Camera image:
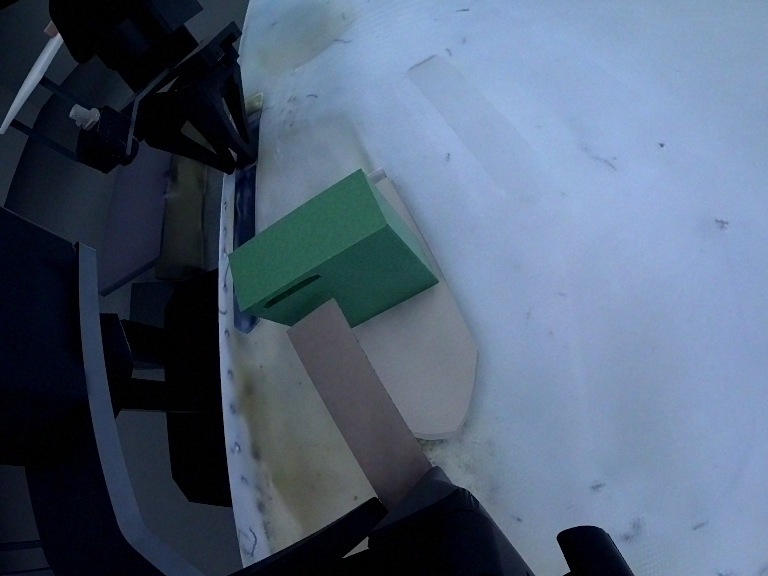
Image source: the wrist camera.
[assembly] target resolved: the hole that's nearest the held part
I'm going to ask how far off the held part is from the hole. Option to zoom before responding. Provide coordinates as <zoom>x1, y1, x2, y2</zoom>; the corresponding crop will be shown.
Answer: <zoom>130, 210, 470, 550</zoom>
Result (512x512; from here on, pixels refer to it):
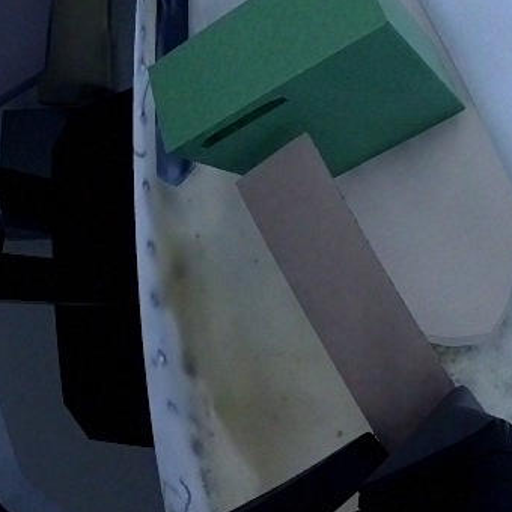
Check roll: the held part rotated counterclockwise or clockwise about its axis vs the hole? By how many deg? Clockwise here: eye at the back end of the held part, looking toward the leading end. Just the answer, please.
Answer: clockwise, 1 degree
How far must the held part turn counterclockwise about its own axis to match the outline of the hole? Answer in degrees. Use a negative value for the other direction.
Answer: +1
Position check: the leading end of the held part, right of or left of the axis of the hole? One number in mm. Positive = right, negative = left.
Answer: +4
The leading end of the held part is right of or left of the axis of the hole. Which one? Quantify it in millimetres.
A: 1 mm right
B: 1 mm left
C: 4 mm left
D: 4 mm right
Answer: D
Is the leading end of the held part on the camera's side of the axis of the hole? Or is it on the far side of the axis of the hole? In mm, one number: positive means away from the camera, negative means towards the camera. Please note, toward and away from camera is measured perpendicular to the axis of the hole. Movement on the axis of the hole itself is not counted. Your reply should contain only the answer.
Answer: +6
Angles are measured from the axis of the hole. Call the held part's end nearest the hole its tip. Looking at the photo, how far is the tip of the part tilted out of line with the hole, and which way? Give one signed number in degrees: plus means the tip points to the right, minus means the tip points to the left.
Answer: -9°
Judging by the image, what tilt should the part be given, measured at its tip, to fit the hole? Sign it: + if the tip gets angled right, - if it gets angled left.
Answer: 9°
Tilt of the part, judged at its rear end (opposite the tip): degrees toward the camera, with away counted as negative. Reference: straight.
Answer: -2°
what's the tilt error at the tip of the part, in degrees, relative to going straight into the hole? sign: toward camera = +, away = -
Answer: +2°
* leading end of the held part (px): [269, 158]
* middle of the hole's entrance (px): [241, 123]
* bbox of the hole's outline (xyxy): [201, 97, 287, 148]
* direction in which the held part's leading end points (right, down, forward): [-0.50, -0.81, 0.30]
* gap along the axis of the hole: 10 mm
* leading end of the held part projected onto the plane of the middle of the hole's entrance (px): [259, 126]
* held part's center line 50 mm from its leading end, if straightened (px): [333, 337]
